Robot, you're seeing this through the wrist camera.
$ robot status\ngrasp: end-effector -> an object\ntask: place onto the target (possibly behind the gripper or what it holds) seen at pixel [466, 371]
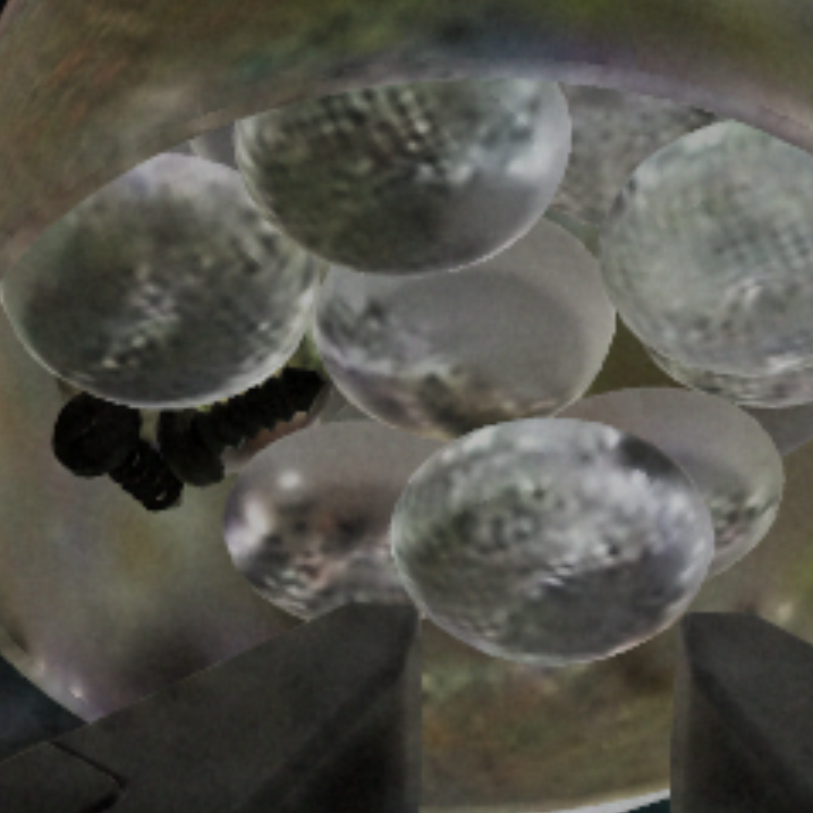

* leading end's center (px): [551, 528]
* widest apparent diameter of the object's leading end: 322 px
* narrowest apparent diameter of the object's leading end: 220 px
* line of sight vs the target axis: 46°
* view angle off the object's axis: 47°
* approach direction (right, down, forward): [-0.01, -0.80, 0.60]
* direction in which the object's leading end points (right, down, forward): [0.06, -0.78, 0.63]
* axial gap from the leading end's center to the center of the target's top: 11 mm
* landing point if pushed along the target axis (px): [542, 365]

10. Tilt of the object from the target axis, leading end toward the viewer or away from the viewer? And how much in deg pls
away, 2°

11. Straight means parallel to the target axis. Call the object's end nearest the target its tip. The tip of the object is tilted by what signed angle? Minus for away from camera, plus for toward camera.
-2°

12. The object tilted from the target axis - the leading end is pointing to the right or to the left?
right

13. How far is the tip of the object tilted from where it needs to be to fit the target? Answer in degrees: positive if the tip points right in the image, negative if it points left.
+4°
